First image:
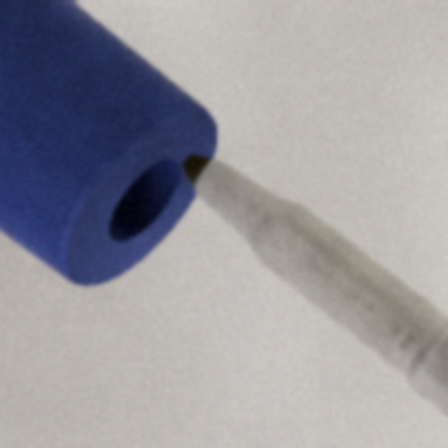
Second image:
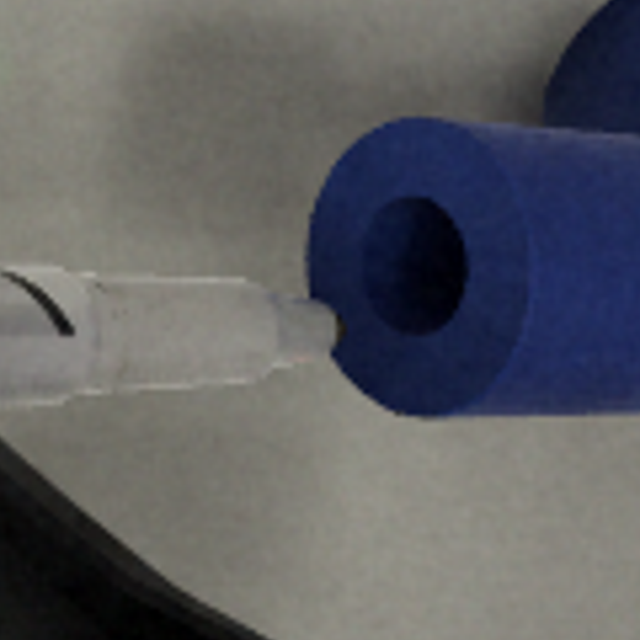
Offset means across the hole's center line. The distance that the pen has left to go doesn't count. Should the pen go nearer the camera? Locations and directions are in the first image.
No
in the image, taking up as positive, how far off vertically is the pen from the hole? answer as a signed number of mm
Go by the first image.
+6.2 mm
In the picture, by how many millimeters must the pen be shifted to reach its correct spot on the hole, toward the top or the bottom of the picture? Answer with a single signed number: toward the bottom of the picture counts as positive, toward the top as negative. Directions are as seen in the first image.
+6.2 mm
